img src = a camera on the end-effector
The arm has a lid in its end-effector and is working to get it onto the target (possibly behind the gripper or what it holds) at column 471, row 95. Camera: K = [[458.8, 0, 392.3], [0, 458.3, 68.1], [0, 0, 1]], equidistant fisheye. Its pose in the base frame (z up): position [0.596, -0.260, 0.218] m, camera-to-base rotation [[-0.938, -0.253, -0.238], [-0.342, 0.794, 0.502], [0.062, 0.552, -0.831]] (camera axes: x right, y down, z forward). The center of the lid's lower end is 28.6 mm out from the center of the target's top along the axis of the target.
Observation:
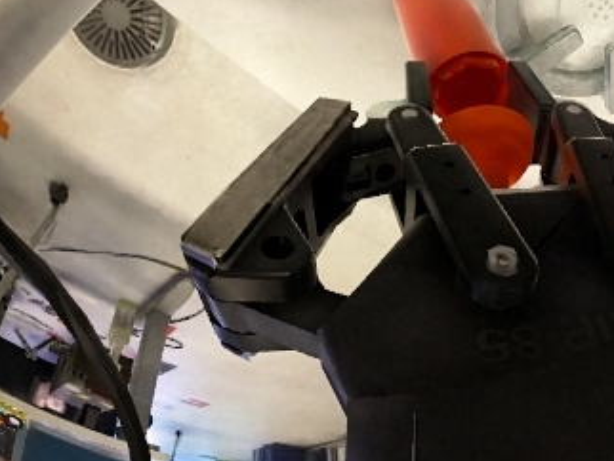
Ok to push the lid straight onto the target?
Not yet. Swing the lid's tail end 3° right, pivoting on its leading end. Move the lid 3.0 mm right and 2.6 mm away from the camera. Then push it straight on.

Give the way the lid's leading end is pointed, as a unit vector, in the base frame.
[-0.05, -0.03, -1.00]

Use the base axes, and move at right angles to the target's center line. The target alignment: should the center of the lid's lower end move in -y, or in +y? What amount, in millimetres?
0.1 mm +y

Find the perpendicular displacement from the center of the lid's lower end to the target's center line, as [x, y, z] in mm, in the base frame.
[-4.0, 0.1, 0.0]
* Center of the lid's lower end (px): (478, 147)
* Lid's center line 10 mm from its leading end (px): (483, 170)
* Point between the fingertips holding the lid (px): (464, 84)
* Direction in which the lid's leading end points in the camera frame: [-0.01, -0.56, 0.83]
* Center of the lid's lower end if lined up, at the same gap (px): (489, 150)
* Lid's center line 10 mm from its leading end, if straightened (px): (485, 170)
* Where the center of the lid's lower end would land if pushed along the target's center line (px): (462, 93)
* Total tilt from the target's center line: 3°
